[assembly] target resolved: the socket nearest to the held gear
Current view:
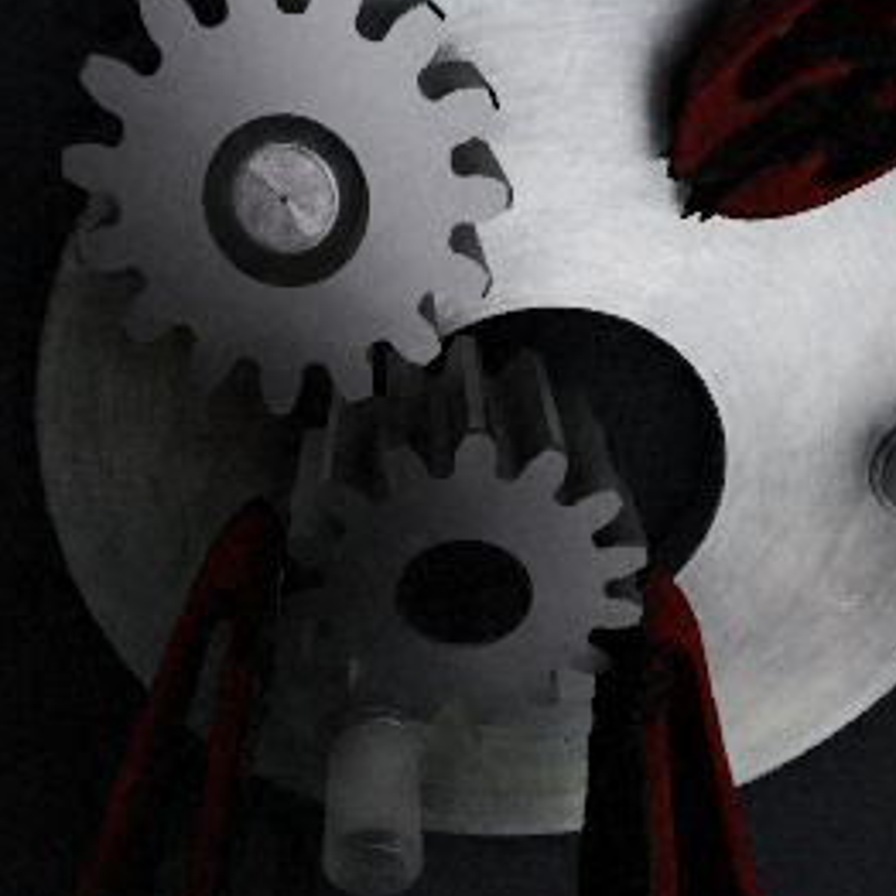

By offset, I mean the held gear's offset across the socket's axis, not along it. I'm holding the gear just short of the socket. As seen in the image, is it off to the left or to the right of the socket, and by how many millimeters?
To the left, 10.8 mm
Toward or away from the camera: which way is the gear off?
Toward the camera
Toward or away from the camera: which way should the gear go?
Away from the camera
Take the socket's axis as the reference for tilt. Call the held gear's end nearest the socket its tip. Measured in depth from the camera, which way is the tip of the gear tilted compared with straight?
Toward the camera
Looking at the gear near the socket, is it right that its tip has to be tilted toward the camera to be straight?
No
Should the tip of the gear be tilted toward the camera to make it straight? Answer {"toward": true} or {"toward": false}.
{"toward": false}
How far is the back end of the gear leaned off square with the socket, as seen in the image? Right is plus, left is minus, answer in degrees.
-2°
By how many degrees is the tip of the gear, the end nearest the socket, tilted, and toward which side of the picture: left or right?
2° to the right
